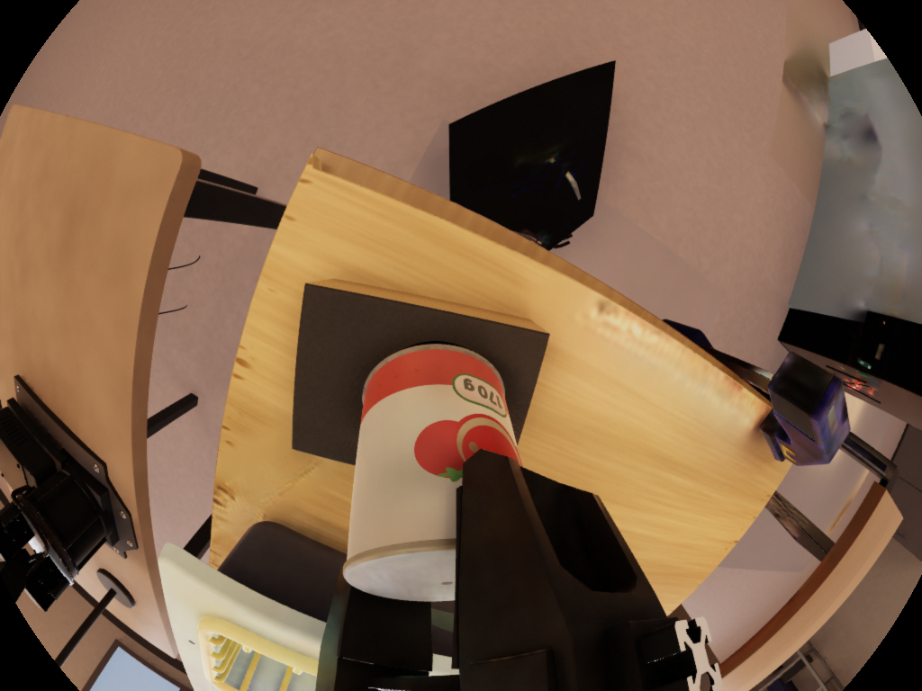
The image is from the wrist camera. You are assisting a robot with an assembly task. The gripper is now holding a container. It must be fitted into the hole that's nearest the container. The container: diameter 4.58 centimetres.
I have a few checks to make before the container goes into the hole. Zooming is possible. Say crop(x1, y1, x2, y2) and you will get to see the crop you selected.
crop(240, 160, 680, 600)
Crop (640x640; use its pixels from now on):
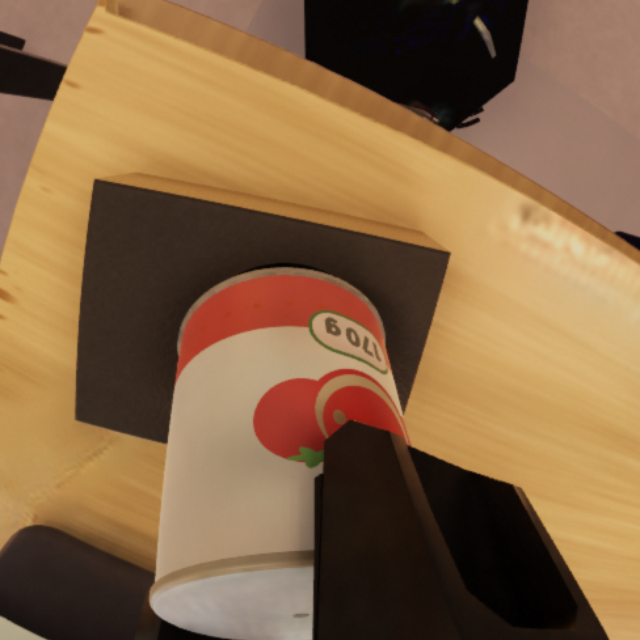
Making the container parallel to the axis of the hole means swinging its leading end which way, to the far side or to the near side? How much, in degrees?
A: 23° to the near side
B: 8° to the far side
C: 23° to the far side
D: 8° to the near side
C
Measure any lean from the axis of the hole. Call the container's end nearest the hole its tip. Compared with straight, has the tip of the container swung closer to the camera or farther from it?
closer
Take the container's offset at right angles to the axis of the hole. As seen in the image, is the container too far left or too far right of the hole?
Too far left
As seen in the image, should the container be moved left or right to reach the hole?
Right
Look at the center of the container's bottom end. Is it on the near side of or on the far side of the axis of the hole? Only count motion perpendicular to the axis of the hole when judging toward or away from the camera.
Near side
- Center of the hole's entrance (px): [285, 356]
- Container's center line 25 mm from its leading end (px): [287, 442]
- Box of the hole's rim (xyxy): [192, 263, 380, 437]
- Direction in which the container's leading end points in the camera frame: [-0.09, -0.60, 0.80]
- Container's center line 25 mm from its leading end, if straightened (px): [275, 401]
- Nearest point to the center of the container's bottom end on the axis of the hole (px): [283, 378]
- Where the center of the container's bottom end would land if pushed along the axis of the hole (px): [284, 329]
